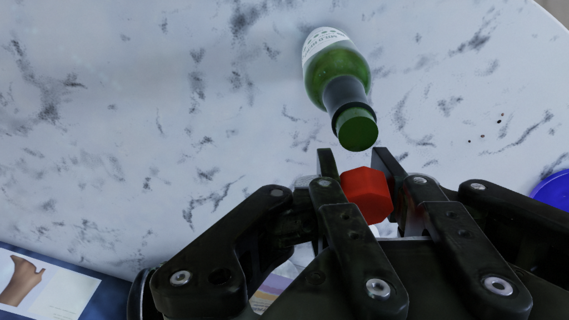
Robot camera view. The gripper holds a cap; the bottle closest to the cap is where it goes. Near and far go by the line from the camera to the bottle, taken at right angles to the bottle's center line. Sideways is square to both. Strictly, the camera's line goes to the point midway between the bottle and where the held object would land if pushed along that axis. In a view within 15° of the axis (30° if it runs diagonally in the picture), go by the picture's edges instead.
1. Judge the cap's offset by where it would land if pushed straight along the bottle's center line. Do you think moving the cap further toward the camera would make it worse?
No
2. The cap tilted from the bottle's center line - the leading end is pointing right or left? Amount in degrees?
3° right
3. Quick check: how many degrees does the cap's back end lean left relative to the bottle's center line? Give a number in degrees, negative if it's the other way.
3
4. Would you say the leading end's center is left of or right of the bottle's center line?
left
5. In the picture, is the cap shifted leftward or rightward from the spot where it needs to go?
It's shifted leftward.
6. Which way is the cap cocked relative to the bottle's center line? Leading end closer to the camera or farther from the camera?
closer
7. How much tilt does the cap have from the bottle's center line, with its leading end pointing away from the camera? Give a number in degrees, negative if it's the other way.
-10
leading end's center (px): (359, 185)
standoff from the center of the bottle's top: 26.9 mm
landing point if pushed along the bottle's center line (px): (350, 155)
